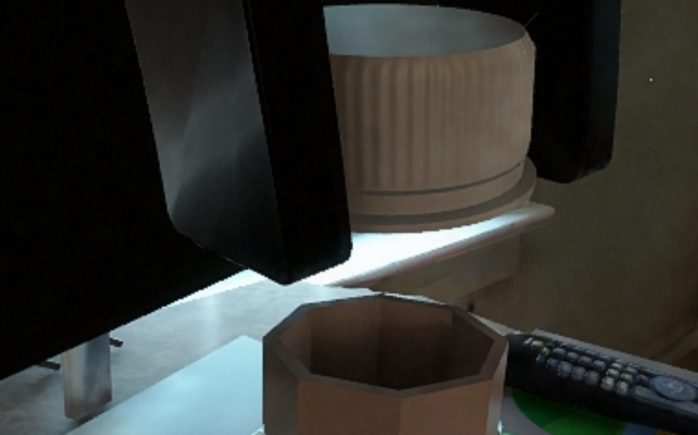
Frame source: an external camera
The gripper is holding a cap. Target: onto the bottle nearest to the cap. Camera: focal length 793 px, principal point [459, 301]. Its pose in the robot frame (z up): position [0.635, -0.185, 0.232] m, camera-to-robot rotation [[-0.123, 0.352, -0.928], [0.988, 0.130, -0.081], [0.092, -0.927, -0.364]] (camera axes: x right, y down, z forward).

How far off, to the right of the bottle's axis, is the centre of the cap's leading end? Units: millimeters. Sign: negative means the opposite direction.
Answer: -0.7
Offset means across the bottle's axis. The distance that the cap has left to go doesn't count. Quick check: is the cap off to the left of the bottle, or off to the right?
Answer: It's off to the left.
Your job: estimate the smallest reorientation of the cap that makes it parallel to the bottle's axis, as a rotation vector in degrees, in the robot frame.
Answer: [-3, -8, 0]
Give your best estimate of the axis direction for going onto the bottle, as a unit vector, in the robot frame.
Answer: [0.00, 0.00, -1.00]
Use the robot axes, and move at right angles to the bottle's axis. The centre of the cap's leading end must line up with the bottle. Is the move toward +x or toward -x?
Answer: +x
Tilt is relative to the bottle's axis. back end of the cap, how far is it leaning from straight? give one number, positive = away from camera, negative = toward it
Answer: -8°
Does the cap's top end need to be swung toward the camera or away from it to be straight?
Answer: The top end needs to be swung away from the camera.
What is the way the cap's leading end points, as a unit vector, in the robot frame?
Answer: [-0.14, 0.05, -0.99]
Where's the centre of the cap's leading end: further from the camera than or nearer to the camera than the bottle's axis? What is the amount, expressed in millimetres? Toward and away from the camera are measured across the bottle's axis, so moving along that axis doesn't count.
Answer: 11.9 mm further
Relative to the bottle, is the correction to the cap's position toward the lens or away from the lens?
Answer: Toward the lens
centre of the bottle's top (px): [389, 338]
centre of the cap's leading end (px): [393, 177]
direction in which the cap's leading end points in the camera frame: [-0.02, 0.87, 0.49]
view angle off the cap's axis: 70°
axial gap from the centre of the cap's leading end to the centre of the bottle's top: 13.6 mm
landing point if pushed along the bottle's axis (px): [385, 295]
